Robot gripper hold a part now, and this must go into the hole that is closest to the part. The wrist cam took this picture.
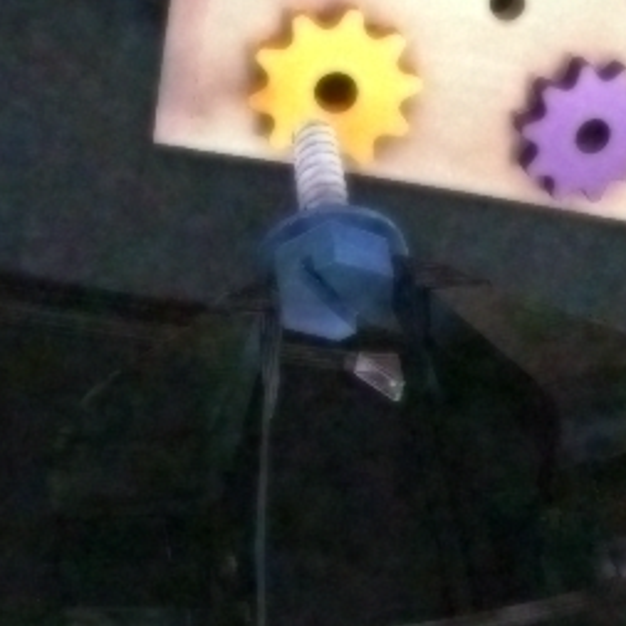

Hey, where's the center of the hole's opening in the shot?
[335, 93]
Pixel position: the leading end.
[311, 134]
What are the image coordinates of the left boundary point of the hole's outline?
[314, 97]
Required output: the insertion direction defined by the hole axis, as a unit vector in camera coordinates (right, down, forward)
[-0.08, -0.54, 0.84]
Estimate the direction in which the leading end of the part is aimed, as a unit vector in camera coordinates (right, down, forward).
[-0.10, -0.72, 0.69]
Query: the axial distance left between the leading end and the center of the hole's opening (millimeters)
24.2 mm
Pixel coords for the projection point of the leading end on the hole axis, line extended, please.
[343, 123]
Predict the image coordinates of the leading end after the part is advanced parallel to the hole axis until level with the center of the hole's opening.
[307, 102]
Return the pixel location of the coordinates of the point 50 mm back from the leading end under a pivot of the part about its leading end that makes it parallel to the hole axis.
[324, 230]
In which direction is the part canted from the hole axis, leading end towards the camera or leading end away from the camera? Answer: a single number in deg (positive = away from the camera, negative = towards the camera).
-14
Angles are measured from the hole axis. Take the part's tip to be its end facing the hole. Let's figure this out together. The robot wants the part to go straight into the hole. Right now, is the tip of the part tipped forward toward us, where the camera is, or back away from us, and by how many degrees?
Forward toward us, 14 degrees.
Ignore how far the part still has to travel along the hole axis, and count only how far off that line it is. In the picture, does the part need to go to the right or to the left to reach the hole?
It needs to go to the right.
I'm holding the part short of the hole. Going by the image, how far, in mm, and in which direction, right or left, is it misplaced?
9.1 mm, left
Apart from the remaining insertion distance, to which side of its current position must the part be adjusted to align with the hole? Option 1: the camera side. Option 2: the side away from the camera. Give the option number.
1
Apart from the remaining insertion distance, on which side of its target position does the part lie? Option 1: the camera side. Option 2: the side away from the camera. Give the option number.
2
